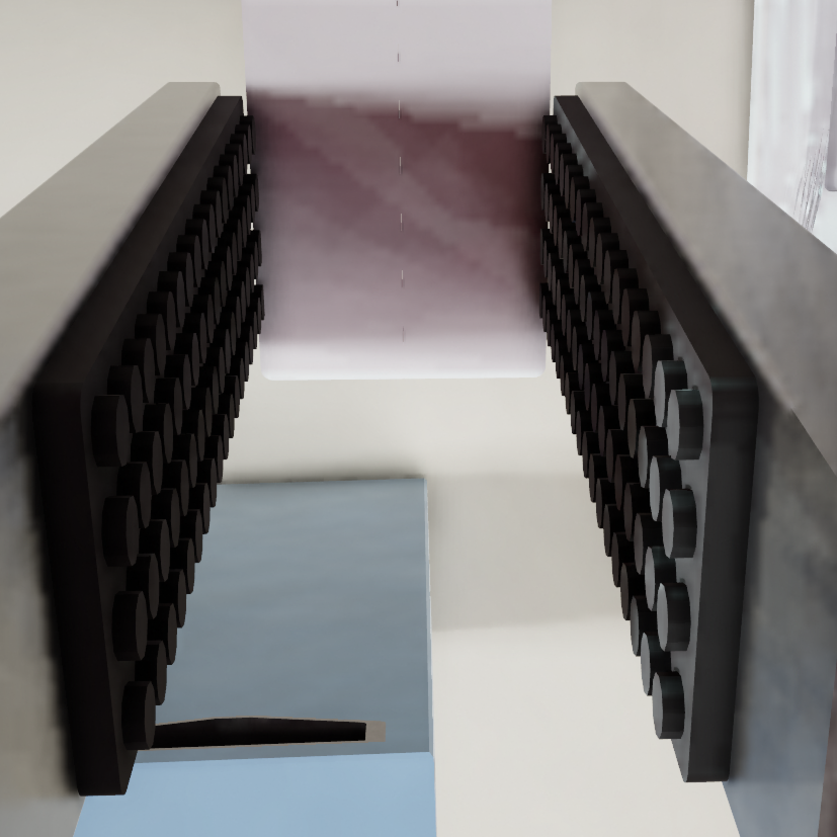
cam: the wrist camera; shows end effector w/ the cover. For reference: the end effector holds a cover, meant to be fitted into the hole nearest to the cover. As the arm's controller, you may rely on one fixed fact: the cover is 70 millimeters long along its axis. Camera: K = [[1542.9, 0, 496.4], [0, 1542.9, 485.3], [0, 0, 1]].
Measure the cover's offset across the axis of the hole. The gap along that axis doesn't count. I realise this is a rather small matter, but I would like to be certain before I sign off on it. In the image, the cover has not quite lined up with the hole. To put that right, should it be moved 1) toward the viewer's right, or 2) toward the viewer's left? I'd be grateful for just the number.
2
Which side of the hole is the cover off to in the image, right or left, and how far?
Right, 19 mm
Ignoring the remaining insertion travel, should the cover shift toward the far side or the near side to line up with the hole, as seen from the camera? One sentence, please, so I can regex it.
It should shift toward the far side.
